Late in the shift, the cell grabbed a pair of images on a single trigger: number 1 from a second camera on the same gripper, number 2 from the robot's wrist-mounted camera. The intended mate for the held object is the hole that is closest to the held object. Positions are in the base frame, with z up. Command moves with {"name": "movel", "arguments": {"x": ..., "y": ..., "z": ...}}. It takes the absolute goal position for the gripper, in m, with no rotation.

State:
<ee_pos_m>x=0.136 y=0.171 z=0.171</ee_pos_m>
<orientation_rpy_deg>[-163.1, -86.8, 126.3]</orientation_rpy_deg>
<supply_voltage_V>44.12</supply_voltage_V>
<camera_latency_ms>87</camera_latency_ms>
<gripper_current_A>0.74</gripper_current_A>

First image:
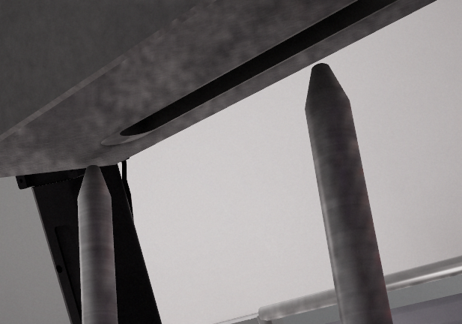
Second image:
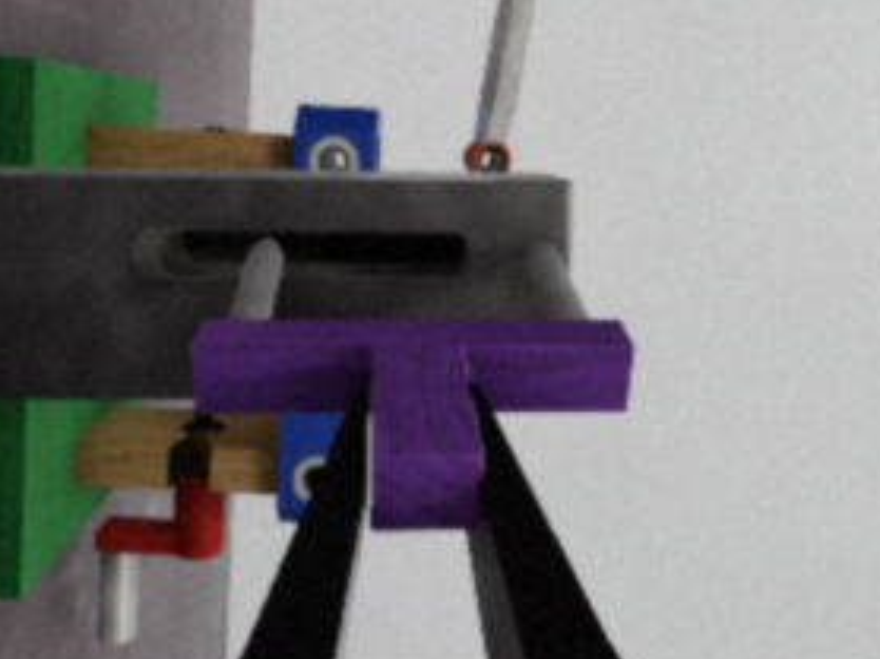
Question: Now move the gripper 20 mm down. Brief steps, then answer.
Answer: Now at x=0.136 y=0.171 z=0.171
Move by x=0.000 y=0.000 z=-0.020
x: 0.136 + 0.000 = 0.136
y: 0.171 + 0.000 = 0.171
z: 0.171 - 0.020 = 0.151
Final answer: {"name": "movel", "arguments": {"x": 0.136, "y": 0.171, "z": 0.151}}
